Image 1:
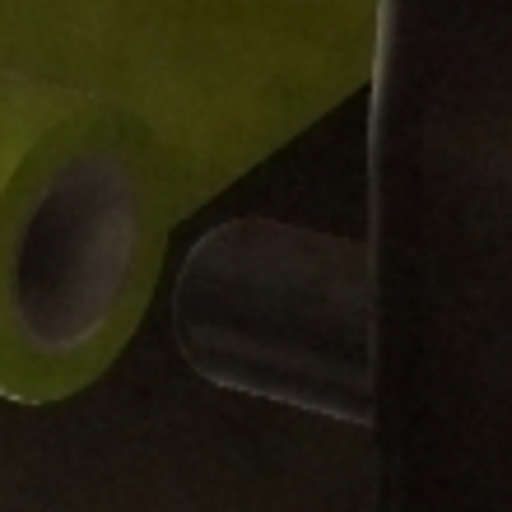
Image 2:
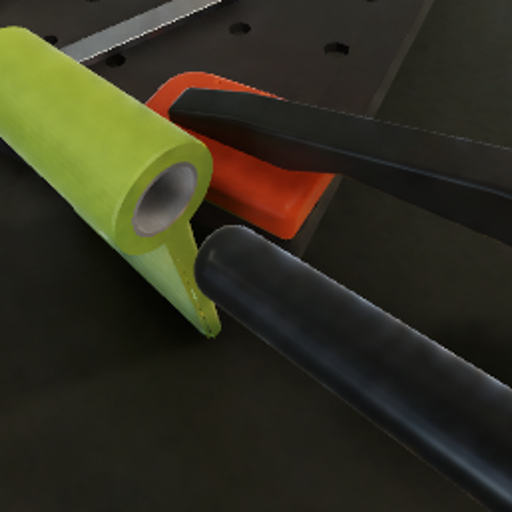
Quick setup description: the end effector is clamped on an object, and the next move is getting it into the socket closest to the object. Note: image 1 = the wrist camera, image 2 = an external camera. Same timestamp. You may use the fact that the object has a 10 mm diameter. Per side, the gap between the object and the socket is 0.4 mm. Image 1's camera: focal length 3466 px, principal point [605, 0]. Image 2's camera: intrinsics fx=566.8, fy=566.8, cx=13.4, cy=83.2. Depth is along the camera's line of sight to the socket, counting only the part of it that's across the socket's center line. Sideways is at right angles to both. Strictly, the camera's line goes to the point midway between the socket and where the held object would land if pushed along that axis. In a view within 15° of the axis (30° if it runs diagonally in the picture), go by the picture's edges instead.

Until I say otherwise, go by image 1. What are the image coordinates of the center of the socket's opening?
[76, 253]
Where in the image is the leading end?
[206, 291]
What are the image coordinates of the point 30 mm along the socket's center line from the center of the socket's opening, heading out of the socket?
[500, 385]
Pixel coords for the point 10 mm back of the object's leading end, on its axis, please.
[340, 326]
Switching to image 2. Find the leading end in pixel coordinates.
[209, 250]
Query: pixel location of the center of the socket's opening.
[165, 200]
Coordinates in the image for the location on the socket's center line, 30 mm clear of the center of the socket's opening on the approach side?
[387, 375]
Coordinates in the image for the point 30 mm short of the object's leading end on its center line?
[488, 440]
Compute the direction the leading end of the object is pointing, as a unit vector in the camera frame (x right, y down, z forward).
[-0.58, -0.35, 0.74]
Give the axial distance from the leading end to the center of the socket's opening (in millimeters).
8.3 mm
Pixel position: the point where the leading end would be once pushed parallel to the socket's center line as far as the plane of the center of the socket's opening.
[162, 212]
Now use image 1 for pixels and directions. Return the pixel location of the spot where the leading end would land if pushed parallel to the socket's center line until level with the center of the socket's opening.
[95, 257]
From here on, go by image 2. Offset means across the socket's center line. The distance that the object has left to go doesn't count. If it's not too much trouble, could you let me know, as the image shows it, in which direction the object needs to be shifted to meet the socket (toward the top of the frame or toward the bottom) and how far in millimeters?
Toward the top of the frame, 1.6 mm
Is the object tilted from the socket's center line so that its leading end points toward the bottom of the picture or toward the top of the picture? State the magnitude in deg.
Down, 5°
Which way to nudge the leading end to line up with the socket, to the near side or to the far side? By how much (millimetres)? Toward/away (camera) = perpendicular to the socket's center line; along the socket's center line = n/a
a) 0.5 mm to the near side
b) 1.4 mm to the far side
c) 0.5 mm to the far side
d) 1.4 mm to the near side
d
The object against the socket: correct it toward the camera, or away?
toward the camera
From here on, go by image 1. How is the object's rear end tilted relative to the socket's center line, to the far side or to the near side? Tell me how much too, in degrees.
Near side, 5°
